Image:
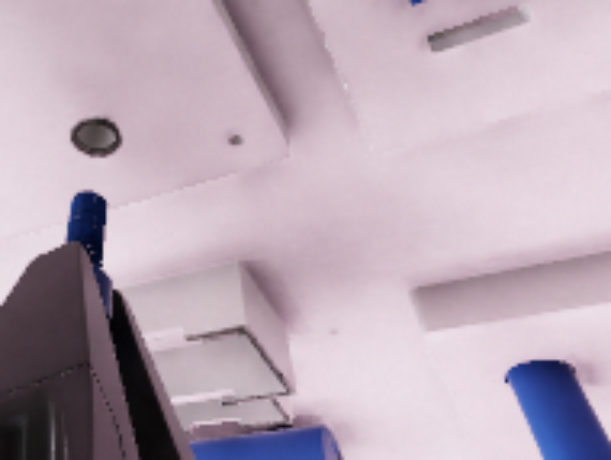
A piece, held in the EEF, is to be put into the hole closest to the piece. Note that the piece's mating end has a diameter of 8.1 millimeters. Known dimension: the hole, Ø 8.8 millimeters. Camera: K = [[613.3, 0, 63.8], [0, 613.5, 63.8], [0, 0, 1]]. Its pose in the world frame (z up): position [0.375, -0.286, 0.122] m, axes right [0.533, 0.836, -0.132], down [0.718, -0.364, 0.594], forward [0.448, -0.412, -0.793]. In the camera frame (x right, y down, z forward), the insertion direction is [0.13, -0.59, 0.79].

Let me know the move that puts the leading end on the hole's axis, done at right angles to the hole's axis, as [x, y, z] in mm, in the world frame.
[-3.3, 1.8, 0.0]

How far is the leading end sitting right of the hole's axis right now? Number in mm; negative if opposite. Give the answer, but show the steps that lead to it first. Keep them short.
Leading end at [89, 202], hole at [96, 137]
Gap along the axis ≈ 16.8 mm
Pushed straight in, it lands at [96, 148]
Its miss has a component of 1.8 px right
Scale that way ≈ 4.17 px/mm
Offset = 1.8 / 4.17 = 0.4 mm
=> 0.4

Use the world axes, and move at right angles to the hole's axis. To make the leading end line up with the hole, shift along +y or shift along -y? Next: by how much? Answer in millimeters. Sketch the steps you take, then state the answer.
Move right ≈ -0.4 mm, along [0.59, 0.81, 0.00]
Move farther from the camera ≈ -3.7 mm, along [0.81, -0.59, 0.00]
y: -0.4 × 0.81 + -3.7 × -0.59 = 1.9 mm
=> +y, 1.9 mm

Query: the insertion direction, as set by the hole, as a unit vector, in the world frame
[0.00, 0.00, -1.00]

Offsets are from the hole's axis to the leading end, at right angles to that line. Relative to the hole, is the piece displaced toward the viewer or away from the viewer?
Away from the viewer

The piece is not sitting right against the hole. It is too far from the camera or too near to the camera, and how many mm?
Too far from the camera, by 3.7 mm.

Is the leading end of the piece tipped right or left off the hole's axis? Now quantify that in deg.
0°
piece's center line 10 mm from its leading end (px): [85, 239]
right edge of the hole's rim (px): [114, 140]
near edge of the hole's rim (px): [97, 123]
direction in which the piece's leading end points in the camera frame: [0.12, -0.58, 0.81]
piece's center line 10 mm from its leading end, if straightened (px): [84, 239]
